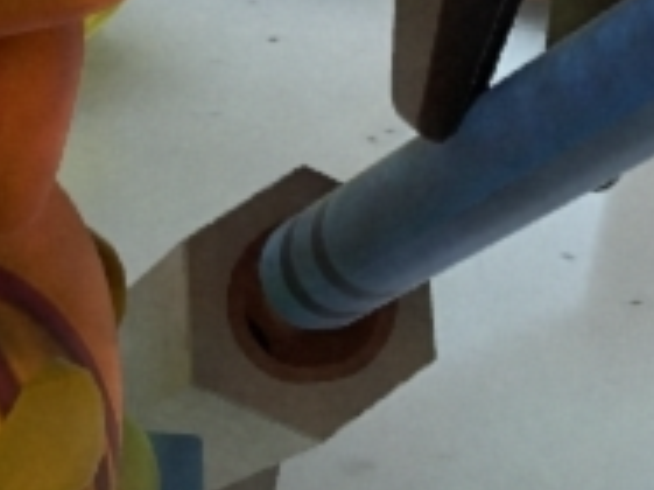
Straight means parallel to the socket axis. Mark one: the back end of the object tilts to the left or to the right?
right
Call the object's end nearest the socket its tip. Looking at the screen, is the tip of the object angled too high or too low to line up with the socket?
Too low
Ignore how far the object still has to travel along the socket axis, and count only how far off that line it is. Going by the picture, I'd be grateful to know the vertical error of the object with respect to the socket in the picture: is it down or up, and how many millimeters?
Up, 1 mm
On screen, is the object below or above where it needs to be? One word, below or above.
above
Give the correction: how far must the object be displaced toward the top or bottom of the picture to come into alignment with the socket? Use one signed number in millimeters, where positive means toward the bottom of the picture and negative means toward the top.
+1 mm
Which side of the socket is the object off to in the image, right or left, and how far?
Left, 1 mm
